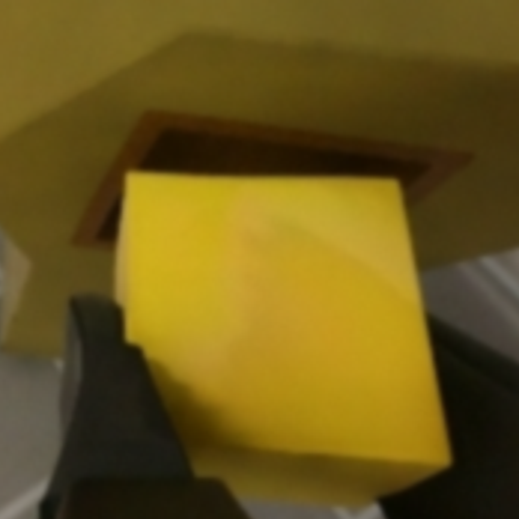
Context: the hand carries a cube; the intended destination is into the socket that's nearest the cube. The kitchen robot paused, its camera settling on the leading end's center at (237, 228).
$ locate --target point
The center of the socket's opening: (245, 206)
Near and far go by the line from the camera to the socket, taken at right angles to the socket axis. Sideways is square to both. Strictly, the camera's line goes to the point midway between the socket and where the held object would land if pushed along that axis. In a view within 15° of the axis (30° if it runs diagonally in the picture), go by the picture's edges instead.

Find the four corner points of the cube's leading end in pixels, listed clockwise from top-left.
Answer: (125, 168), (406, 174), (329, 278), (111, 269)
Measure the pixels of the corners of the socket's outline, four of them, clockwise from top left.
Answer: (163, 127), (446, 161), (306, 266), (90, 240)
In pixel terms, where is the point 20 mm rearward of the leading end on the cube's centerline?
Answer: (251, 362)
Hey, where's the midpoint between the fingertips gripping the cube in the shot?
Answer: (225, 337)
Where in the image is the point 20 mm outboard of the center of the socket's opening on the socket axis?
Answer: (257, 327)
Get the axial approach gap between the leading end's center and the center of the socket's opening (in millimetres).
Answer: 7.6
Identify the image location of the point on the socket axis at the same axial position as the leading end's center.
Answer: (249, 250)
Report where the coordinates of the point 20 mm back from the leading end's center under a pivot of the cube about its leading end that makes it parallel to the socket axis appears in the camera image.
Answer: (250, 362)
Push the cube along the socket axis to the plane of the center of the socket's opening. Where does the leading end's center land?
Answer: (232, 182)
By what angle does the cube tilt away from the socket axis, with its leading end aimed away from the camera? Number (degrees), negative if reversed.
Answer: 1
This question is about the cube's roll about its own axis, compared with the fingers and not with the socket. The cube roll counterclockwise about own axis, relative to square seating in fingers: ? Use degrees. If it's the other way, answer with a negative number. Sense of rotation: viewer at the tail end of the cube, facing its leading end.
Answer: 10
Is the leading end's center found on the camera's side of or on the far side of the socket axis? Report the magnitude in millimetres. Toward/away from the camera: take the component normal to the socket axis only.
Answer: 8.5 mm to the camera's side
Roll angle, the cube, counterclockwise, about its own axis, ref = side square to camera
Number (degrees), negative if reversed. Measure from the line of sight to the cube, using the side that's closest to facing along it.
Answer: -12
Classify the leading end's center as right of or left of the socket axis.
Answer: Left
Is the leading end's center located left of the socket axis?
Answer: Yes
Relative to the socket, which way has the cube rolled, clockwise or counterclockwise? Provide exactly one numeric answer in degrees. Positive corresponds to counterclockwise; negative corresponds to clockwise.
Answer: 12
